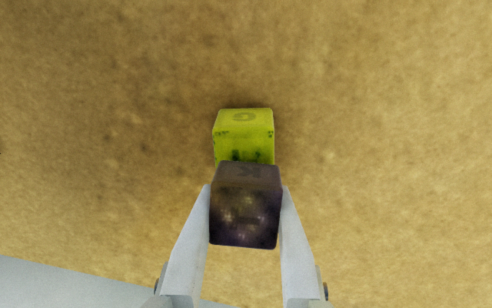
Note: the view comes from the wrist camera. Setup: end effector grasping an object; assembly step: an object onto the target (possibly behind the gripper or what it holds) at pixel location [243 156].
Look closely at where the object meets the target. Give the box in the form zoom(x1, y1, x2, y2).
zoom(170, 110, 330, 270)
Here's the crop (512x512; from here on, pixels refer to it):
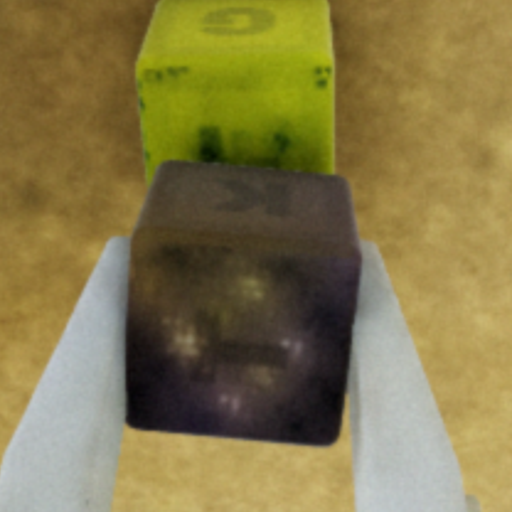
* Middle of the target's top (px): (237, 148)
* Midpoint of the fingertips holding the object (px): (242, 272)
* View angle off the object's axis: 24.3°
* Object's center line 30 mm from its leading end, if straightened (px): (239, 354)
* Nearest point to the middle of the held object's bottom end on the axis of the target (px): (235, 163)
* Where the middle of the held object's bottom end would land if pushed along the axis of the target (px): (247, 236)
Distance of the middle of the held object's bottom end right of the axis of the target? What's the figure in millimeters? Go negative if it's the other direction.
3.5
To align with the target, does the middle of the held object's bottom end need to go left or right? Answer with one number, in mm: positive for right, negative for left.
-3.5
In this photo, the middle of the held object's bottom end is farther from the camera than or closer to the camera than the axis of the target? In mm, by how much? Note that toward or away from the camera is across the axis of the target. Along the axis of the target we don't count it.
Farther, 19.4 mm
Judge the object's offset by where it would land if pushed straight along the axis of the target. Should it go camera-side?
Yes.
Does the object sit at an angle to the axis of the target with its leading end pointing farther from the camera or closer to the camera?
Farther
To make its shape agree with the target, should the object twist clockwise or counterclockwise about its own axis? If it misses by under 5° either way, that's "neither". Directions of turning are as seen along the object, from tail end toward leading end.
Counterclockwise
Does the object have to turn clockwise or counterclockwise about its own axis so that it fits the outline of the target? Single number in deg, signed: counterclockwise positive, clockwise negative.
6.6
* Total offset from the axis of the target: 19.7 mm
